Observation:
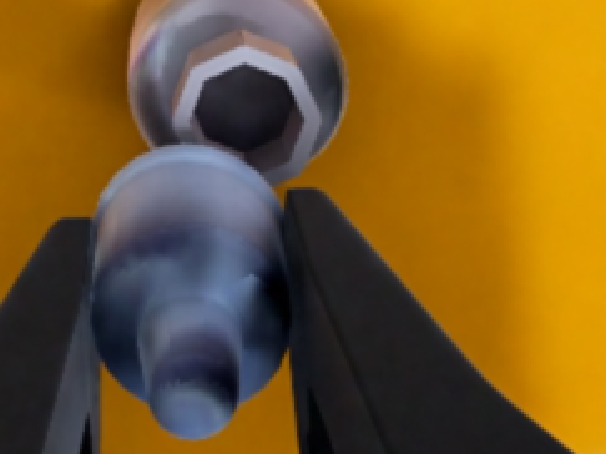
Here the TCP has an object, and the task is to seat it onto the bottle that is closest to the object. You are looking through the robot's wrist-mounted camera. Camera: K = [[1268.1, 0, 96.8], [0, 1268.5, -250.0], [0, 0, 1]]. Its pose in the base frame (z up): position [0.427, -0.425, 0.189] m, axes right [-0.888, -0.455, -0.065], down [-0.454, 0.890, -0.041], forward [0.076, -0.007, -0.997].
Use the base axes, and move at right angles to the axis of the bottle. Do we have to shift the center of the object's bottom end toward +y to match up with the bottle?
no

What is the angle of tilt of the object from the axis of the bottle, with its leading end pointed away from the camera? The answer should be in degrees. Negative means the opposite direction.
-11

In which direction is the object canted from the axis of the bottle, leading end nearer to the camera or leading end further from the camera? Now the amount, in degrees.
nearer, 11 deg

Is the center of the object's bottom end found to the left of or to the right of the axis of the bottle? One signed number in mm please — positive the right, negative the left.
-5.8

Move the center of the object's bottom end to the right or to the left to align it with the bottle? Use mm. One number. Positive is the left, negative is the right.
-5.8

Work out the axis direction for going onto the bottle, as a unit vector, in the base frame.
[0.00, 0.00, -1.00]

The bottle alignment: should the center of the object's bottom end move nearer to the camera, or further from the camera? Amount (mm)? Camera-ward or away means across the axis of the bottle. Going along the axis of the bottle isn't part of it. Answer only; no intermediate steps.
nearer, 8.8 mm

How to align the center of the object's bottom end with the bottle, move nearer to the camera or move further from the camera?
nearer

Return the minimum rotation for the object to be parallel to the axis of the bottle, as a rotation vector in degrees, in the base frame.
[10, 5, 0]

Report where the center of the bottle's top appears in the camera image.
(246, 120)

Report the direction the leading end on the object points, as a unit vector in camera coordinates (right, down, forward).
[0.06, -0.16, 0.99]

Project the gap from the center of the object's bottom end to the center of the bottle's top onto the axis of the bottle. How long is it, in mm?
Hard to tell from nearly end-on: about 0 to 8 mm. A side view would settle it.

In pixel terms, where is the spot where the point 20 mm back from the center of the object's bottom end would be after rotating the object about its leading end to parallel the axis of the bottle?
(193, 333)

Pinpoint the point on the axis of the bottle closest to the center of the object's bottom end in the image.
(247, 125)

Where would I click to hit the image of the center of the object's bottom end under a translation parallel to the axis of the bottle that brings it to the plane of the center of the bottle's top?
(190, 228)

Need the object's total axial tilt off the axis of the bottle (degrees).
11 deg
